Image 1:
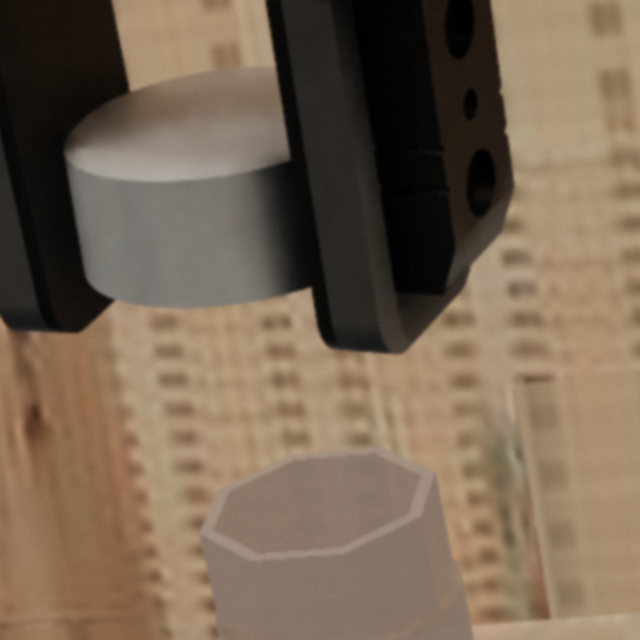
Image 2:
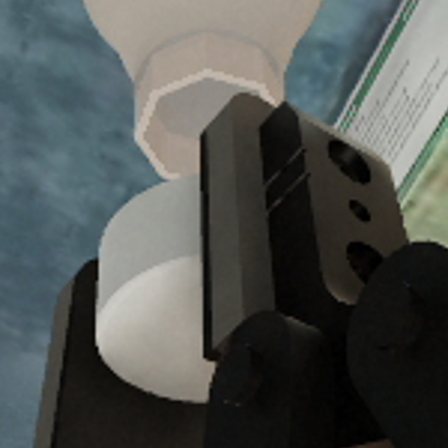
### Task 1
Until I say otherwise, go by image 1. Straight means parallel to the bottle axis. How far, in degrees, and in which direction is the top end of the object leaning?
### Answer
3° to the right
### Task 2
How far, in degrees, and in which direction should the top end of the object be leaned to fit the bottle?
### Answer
3° to the left
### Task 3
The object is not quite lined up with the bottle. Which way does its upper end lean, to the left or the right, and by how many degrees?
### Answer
To the right, 3°
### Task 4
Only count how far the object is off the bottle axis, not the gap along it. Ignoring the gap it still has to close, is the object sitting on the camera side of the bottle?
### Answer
Yes
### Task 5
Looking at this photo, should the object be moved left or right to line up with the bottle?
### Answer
It should be moved right.
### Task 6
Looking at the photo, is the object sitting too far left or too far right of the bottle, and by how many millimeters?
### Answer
Too far left, 2.8 mm
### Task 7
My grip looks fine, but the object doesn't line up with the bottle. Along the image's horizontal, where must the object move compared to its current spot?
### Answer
To the right of it.
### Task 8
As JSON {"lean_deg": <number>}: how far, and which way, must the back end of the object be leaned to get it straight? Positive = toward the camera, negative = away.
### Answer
{"lean_deg": 2}
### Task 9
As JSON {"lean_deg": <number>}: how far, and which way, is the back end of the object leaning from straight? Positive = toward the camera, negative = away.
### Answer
{"lean_deg": -2}
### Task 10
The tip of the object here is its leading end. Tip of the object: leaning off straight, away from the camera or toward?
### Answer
Toward
